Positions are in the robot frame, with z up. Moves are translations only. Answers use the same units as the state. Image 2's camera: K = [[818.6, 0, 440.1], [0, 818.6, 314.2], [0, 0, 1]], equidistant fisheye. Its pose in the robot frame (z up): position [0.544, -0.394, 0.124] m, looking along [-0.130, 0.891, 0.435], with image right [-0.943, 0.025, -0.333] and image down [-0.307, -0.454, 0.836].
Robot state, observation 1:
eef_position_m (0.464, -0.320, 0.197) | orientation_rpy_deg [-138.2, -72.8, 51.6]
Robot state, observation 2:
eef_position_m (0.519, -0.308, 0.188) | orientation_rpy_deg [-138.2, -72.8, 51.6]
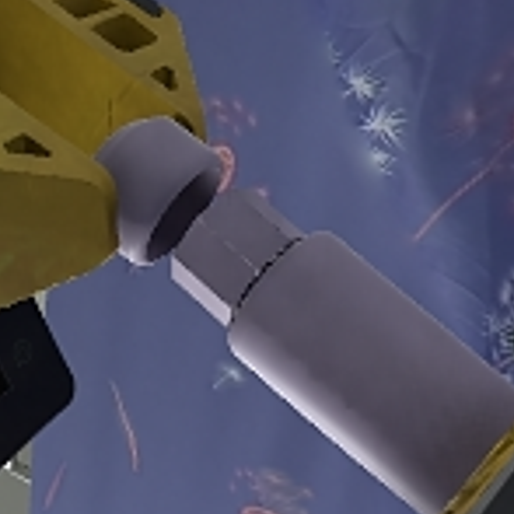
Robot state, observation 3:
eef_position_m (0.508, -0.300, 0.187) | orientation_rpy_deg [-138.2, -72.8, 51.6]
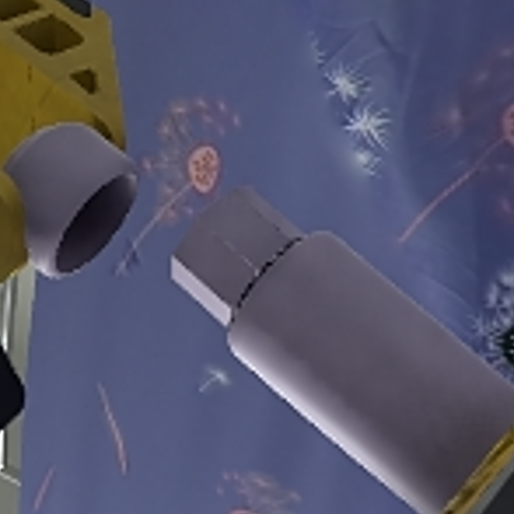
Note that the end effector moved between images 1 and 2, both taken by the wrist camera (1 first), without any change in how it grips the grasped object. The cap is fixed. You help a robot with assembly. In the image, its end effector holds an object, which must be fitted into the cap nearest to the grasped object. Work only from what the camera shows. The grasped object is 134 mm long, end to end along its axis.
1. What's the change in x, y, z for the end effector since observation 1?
(0.044, 0.020, -0.010)
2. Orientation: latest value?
[-138.2, -72.8, 51.6]
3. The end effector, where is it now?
(0.508, -0.300, 0.187)
